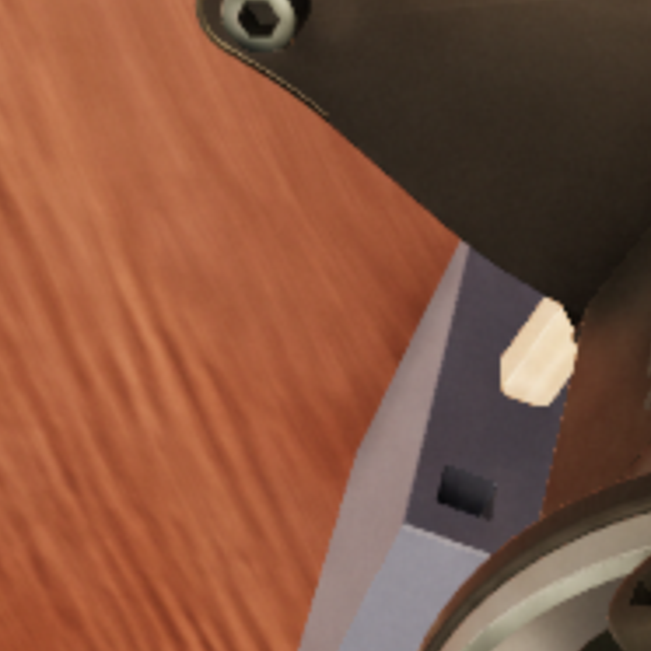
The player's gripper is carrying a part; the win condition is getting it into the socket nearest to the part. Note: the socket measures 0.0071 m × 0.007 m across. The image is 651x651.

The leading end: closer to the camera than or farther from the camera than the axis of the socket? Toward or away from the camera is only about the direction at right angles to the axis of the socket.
farther

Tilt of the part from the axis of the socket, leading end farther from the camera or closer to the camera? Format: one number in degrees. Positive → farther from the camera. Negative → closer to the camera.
1

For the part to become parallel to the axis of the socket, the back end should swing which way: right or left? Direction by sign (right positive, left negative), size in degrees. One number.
-7

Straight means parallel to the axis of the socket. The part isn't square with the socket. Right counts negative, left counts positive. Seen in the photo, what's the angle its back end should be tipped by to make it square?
7°

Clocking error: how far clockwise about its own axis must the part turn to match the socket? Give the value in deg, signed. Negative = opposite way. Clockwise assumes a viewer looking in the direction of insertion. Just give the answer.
8

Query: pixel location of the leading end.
(521, 385)

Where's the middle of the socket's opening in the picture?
(467, 492)

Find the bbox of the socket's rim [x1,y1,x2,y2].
[436, 463, 497, 522]

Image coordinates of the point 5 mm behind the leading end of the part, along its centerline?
(542, 356)

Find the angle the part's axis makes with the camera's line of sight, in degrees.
56 degrees

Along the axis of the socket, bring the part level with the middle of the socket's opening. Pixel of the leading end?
(476, 471)

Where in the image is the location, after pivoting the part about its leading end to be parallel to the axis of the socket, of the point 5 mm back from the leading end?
(538, 353)
